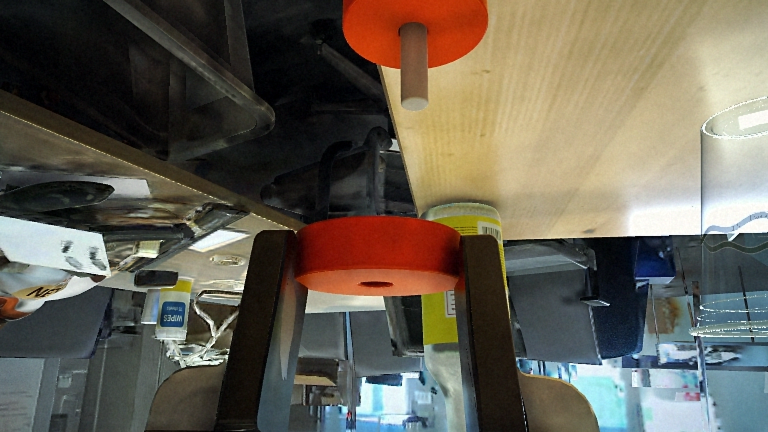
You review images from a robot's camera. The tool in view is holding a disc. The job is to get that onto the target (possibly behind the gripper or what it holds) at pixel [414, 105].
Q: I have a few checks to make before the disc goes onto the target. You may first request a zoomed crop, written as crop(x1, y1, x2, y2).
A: crop(210, 10, 490, 290)
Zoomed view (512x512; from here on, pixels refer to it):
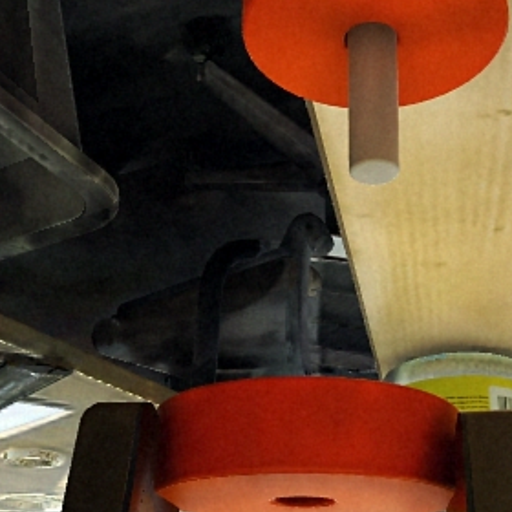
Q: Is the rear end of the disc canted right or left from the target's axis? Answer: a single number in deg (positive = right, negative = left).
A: 0
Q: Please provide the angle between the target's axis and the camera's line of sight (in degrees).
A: 62 degrees
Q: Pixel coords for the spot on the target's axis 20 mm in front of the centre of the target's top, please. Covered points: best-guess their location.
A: (377, 315)
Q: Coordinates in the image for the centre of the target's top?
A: (374, 174)
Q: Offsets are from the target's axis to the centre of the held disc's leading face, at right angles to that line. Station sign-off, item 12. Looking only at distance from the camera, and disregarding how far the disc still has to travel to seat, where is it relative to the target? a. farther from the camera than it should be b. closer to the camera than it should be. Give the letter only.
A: b
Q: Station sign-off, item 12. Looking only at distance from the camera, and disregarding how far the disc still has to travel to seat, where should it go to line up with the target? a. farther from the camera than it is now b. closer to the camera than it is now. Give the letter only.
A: a
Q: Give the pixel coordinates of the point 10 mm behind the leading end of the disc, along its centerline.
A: (307, 500)
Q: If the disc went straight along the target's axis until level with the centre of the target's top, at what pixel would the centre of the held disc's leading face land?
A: (309, 166)
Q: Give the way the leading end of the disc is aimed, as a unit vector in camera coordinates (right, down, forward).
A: [0.01, -0.96, 0.29]
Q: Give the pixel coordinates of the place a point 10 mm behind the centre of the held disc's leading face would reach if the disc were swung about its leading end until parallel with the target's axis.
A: (307, 500)
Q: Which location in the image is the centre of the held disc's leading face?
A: (308, 418)
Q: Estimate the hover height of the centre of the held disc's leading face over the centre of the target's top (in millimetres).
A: 34.0 mm
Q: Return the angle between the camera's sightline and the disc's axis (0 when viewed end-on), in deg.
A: 76 degrees
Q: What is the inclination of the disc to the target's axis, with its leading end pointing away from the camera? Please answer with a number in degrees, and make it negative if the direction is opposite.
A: 0
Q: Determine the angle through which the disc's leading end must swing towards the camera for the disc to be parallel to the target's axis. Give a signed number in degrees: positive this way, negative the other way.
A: 0
